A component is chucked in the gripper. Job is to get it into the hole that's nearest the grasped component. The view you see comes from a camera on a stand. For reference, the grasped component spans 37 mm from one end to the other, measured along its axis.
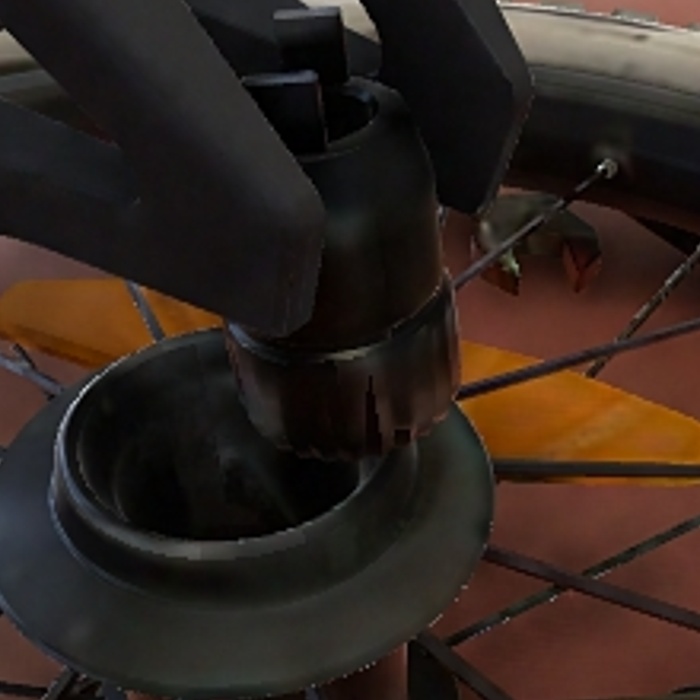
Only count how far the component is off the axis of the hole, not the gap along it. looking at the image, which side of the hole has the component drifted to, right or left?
right
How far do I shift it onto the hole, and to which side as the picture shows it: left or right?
13.5 mm to the left
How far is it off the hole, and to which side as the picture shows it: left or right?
13.5 mm to the right
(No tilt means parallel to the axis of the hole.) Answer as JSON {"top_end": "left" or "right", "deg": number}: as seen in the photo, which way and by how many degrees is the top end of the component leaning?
{"top_end": "left", "deg": 6.2}
